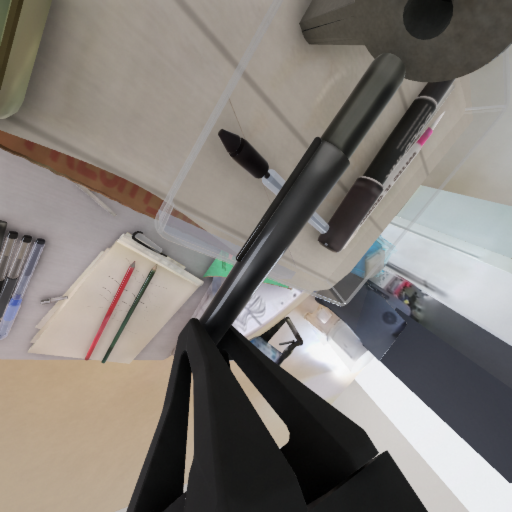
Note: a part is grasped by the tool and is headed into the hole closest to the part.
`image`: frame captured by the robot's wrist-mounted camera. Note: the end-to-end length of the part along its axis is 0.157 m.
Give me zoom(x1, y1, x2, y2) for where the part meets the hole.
zoom(260, 0, 490, 230)
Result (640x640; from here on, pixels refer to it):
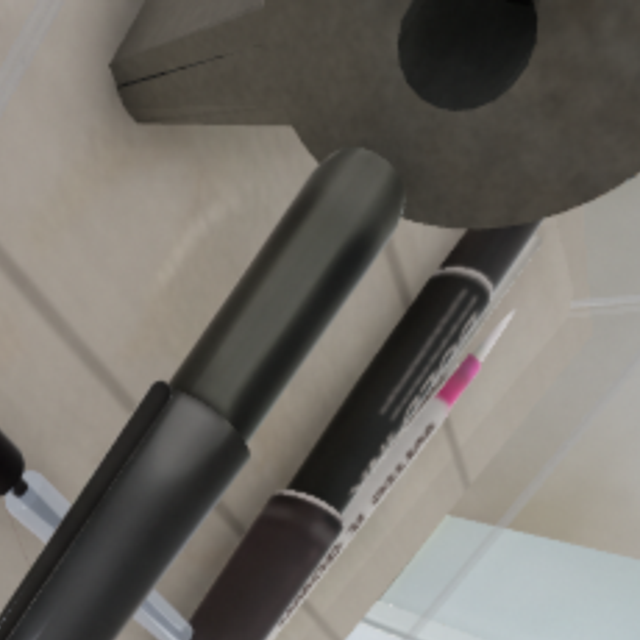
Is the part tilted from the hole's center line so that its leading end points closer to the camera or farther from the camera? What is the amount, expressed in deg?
Closer, 5°
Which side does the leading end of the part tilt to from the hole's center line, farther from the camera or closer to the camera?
Closer
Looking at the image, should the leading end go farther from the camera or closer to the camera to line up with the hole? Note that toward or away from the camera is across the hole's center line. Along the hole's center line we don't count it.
Closer
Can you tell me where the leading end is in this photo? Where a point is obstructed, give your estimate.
(367, 181)
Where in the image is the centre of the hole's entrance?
(462, 43)
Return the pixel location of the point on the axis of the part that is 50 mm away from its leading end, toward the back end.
(119, 540)
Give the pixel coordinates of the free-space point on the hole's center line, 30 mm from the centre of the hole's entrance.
(280, 310)
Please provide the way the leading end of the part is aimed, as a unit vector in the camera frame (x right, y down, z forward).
[0.54, -0.79, -0.29]
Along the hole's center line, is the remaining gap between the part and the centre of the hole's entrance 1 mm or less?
No
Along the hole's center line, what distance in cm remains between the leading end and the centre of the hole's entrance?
0.96 cm
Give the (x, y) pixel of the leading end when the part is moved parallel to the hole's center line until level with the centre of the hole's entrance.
(422, 100)
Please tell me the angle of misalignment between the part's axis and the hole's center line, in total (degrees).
5°
